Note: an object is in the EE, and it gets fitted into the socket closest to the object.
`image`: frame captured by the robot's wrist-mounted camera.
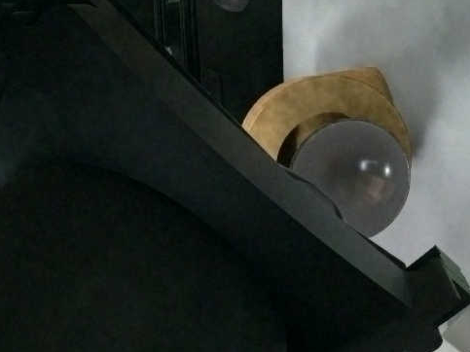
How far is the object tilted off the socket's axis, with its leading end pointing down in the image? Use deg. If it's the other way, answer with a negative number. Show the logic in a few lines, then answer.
Leading end at (336, 171)
20 mm back along its center line: (348, 179)
If it were straight, that would be at (351, 182)
The difference has a component of 2.7 px up in the image
At about 2.31 px/mm, that's 2.7 / 2.31 = 1.2 mm
Its tail end leans asin(1.2 / 20) = 3° that way, so its leading end points down in the image
Answer: 3
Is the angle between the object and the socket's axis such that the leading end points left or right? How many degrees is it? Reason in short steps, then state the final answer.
Leading end at (336, 171)
20 mm back along its center line: (348, 179)
If it were straight, that would be at (351, 182)
The difference has a component of 3.2 px left
At about 2.26 px/mm, that's 3.2 / 2.26 = 1.4 mm
Its tail end leans asin(1.4 / 20) = 4° that way, so its leading end points right
Answer: right, 4°
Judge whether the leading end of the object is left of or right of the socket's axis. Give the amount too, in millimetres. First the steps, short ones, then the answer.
Leading end at (336, 171), socket at (331, 167)
Gap along the axis ≈ 0.6 mm
Pushed straight in, it lands at (336, 171)
Its miss has a component of 4.4 px right
Scale that way ≈ 2.04 px/mm
Offset = 4.4 / 2.04 = 2.2 mm
Answer: right, 2.2 mm
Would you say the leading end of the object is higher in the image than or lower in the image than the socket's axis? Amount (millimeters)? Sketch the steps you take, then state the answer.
Leading end at (336, 171), socket at (331, 167)
Gap along the axis ≈ 0.6 mm
Pushed straight in, it lands at (336, 171)
Its miss has a component of 4.1 px down in the image
Scale that way ≈ 2.07 px/mm
Offset = 4.1 / 2.07 = 2.0 mm
Answer: lower, 2.0 mm
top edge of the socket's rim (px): (331, 110)
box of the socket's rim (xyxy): [275, 112, 383, 218]
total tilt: 5°
